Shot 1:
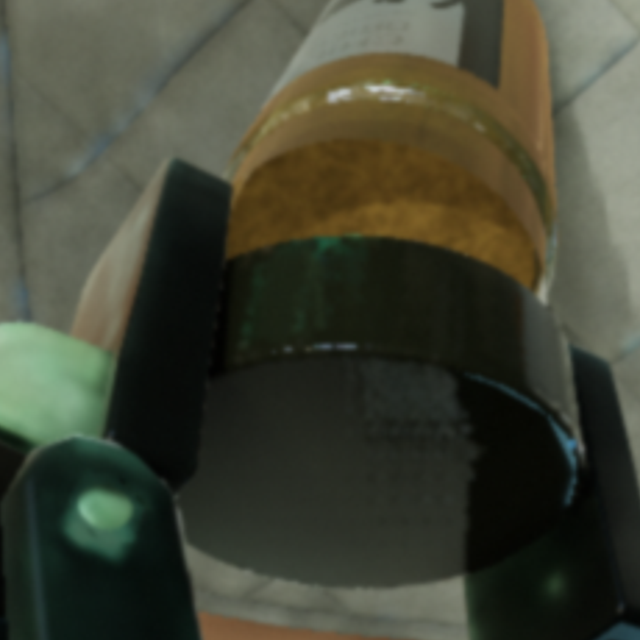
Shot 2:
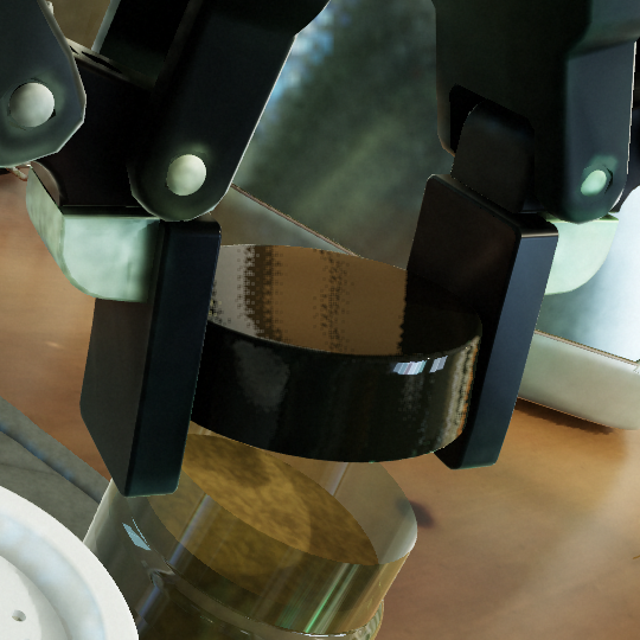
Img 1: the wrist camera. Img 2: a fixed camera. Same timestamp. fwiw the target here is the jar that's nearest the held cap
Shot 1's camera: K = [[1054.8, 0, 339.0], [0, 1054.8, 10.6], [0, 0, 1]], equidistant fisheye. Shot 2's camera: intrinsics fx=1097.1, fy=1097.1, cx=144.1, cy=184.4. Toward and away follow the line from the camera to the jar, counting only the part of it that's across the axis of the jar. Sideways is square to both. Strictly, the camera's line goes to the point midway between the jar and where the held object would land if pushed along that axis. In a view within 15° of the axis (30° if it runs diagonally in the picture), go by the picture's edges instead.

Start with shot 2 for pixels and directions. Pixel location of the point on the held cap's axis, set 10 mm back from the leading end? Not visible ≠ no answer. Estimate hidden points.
[313, 317]
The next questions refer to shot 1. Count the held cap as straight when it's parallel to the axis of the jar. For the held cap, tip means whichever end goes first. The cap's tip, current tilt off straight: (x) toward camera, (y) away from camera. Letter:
x
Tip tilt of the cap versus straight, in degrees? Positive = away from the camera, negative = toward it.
-13.9°
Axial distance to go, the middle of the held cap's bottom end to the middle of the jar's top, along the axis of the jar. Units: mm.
20.6 mm
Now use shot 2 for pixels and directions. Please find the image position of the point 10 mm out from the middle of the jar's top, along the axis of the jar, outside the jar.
[289, 458]
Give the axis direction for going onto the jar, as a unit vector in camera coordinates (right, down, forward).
[-0.38, 0.88, 0.28]
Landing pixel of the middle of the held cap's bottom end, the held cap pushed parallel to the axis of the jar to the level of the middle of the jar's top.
[243, 503]
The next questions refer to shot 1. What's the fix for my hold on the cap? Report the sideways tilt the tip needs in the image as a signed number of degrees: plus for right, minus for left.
9.8°
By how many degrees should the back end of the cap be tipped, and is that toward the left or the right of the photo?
9.8°, toward the left.
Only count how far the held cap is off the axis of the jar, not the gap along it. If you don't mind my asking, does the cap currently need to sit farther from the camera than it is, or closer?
closer
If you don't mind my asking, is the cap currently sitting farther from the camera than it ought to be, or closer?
farther
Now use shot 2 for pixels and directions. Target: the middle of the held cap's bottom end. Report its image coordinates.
[303, 385]
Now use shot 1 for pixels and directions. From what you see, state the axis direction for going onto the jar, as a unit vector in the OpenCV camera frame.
[0.16, -0.28, 0.95]
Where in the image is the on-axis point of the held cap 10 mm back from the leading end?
[354, 462]
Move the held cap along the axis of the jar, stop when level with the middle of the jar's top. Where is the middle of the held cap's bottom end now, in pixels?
[382, 282]
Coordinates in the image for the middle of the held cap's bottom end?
[357, 382]
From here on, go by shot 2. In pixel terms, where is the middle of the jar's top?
[260, 514]
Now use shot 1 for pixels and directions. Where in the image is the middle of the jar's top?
[378, 262]
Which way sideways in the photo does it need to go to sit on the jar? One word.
left
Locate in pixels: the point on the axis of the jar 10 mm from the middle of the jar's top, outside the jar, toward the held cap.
[366, 306]
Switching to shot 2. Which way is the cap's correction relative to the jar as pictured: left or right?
Right
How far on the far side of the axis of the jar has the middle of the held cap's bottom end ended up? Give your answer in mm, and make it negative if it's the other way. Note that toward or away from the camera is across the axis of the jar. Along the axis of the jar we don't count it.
0.2
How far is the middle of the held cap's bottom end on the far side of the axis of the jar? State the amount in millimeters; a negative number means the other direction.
0.2
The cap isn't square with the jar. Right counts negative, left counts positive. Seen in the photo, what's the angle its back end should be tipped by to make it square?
-16.9°
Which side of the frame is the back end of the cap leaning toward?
Left
